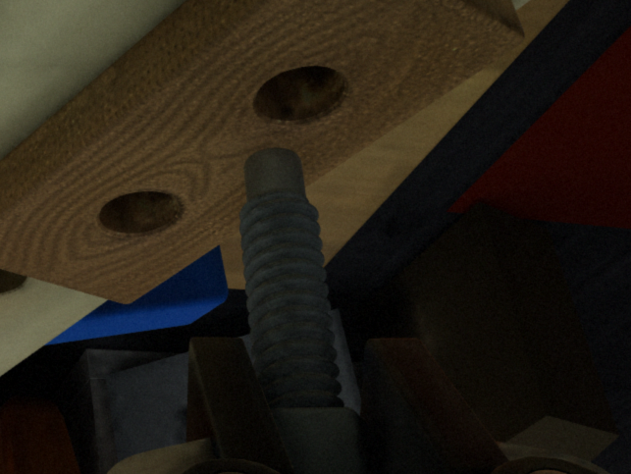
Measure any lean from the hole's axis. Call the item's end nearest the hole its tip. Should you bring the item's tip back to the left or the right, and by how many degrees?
The left, 5°
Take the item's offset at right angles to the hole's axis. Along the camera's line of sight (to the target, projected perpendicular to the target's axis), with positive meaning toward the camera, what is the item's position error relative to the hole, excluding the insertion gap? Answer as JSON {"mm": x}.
{"mm": -3}
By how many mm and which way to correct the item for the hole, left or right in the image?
6 mm right
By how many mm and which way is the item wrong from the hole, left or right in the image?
6 mm left
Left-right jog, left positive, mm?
-6 mm
